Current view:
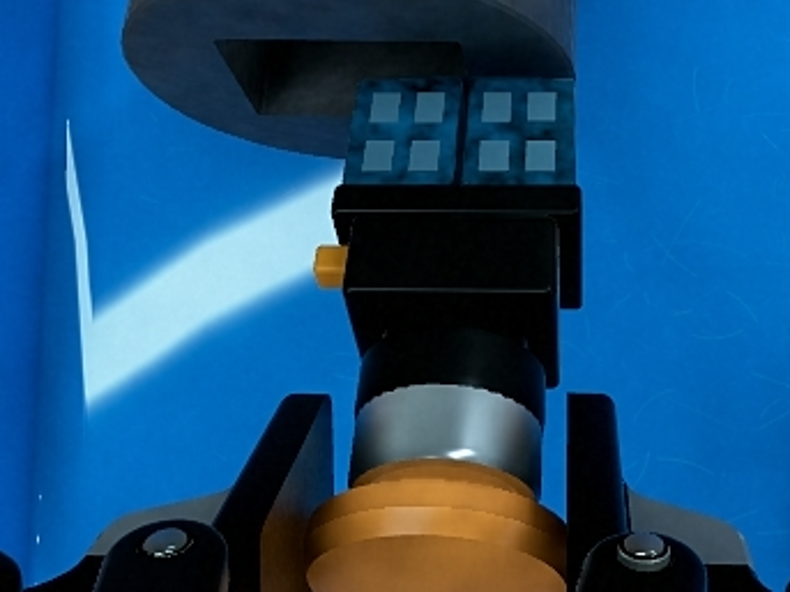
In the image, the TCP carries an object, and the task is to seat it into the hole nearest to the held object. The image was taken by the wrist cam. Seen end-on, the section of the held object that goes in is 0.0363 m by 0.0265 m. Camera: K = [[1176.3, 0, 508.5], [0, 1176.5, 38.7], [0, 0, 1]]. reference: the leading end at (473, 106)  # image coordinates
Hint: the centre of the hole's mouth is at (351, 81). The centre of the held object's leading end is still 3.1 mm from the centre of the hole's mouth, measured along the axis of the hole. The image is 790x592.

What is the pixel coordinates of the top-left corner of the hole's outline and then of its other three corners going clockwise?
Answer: (211, 39), (460, 41), (476, 118), (258, 115)
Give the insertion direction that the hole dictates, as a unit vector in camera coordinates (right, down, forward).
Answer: [0.04, -0.89, 0.46]
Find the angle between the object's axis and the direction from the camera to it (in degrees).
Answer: 49°
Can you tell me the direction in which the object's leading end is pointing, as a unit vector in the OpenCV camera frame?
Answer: [0.04, -0.72, 0.69]
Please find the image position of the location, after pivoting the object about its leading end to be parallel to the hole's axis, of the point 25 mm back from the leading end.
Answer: (464, 249)
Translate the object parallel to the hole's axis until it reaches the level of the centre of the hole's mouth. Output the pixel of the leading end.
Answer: (474, 89)
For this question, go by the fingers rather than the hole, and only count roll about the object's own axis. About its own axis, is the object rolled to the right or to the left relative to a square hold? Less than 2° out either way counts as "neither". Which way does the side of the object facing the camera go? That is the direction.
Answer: neither
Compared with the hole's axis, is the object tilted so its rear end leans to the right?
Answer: No
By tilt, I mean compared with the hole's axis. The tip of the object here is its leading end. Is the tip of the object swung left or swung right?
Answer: It's swung right.
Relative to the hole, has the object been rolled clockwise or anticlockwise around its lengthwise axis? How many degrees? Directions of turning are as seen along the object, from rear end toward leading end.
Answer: 0°
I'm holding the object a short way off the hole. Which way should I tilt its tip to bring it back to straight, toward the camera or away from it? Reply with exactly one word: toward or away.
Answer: toward
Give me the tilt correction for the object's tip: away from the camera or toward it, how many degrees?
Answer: Toward the camera, 17°
